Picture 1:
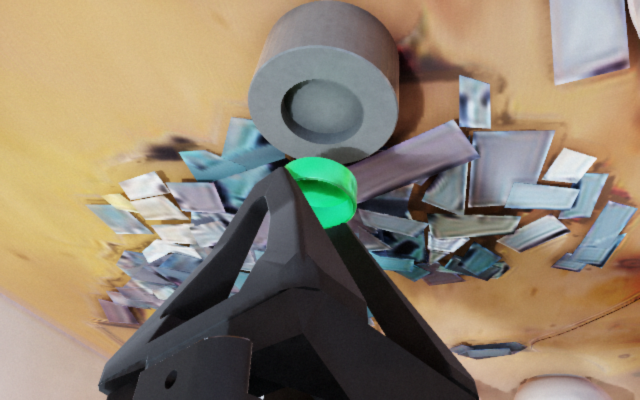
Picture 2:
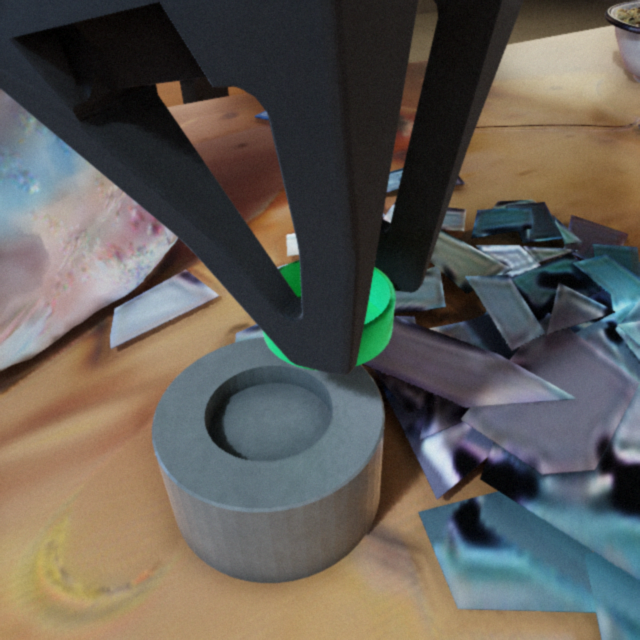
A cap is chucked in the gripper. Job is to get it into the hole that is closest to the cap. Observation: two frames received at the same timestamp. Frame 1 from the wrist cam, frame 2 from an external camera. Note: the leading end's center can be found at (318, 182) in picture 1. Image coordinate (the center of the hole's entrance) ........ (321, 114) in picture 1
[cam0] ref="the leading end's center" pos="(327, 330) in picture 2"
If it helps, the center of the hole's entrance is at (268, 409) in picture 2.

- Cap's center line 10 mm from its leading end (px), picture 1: (314, 203)
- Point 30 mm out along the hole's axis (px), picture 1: (311, 174)
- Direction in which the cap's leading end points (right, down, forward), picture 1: [0.12, -0.78, 0.61]
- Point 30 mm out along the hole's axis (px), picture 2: (257, 312)
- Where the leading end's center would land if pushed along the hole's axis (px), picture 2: (329, 391)
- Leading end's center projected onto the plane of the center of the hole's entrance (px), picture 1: (324, 144)

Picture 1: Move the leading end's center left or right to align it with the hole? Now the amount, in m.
0.0029 m left

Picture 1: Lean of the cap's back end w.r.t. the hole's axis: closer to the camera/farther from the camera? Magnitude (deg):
0 degrees

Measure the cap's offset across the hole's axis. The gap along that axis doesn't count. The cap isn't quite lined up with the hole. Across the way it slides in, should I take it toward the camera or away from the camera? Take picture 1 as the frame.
toward

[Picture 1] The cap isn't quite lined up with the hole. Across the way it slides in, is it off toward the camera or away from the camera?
away

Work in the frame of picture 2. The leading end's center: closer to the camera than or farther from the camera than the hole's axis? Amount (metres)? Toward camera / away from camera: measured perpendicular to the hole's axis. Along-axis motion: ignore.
0.0045 m farther

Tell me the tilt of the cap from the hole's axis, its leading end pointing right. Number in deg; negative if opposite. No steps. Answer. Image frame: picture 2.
0
